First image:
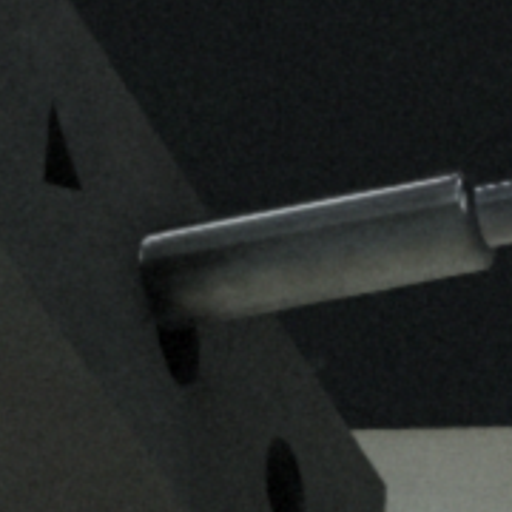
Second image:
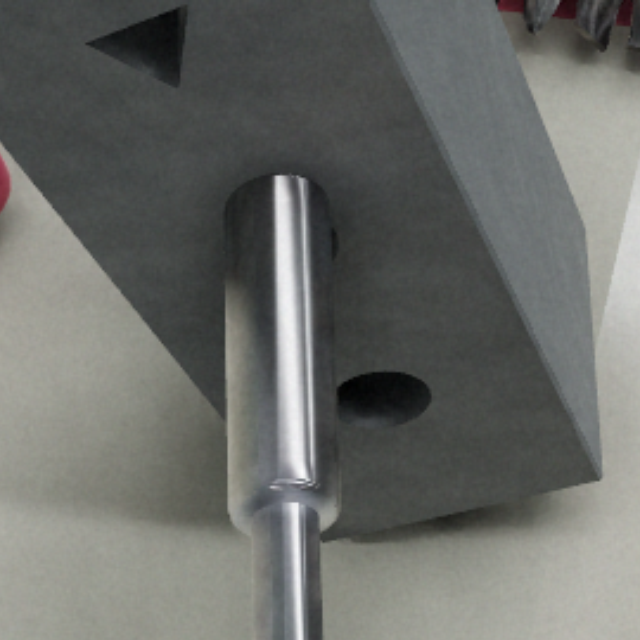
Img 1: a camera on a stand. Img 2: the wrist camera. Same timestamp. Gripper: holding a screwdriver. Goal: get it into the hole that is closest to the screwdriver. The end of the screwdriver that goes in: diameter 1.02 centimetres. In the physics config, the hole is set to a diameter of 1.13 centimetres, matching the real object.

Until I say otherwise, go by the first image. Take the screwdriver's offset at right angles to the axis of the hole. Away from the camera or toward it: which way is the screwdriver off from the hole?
toward
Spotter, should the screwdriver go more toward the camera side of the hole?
No
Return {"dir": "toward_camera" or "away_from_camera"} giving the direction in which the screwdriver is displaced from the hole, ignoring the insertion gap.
{"dir": "toward_camera"}
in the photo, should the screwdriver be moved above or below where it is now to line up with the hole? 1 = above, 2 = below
2
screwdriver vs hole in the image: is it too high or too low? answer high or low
high
